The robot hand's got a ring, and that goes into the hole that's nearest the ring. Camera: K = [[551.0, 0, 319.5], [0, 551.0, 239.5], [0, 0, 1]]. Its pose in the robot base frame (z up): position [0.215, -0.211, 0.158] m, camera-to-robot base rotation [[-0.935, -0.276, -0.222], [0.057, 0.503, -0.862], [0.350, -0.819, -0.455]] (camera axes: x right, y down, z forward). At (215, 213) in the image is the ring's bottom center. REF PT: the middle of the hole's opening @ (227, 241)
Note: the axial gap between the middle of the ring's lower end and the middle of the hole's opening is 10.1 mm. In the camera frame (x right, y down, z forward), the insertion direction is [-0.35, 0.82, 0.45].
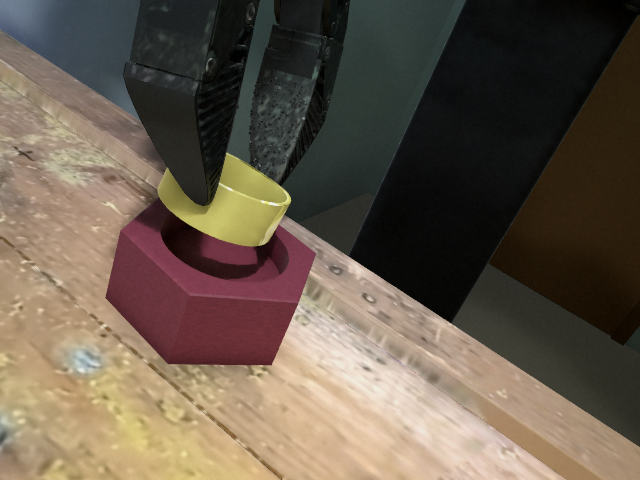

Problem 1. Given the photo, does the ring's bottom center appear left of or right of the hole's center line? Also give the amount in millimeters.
left, 8.4 mm
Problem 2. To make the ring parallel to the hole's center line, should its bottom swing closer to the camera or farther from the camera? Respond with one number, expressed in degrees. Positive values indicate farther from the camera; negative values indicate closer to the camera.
8
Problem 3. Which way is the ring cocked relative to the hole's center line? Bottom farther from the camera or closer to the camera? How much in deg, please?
closer, 8 degrees
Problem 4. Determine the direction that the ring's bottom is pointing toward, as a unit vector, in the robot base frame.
[0.16, 0.12, -0.98]
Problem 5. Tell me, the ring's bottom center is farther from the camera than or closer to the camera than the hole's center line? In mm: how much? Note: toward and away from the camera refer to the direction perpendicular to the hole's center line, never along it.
farther, 2.5 mm
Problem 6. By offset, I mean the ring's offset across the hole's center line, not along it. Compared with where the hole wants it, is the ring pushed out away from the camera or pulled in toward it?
Pushed out
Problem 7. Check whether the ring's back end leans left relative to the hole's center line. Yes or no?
no
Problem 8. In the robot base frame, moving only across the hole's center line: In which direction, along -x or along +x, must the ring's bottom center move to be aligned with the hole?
-x
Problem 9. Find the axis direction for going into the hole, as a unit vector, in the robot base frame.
[0.00, 0.00, -1.00]
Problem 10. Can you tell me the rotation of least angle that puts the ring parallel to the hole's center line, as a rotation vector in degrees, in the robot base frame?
[-7, 9, 0]
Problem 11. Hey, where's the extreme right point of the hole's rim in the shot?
(289, 261)
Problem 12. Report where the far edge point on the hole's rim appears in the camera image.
(235, 212)
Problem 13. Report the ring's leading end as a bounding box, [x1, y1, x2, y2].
[157, 181, 269, 248]
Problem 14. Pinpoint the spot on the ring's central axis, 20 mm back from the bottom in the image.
(236, 173)
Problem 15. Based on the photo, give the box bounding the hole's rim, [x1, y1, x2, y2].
[160, 207, 289, 282]
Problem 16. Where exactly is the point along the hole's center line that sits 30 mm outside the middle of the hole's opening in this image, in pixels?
(247, 181)
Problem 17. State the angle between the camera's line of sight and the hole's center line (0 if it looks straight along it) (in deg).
59 degrees
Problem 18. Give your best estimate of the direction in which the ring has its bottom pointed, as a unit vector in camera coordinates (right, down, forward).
[-0.49, 0.82, 0.30]
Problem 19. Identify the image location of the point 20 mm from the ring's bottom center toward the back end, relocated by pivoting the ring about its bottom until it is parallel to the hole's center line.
(228, 172)
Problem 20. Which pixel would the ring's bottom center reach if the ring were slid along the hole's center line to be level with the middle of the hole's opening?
(209, 233)
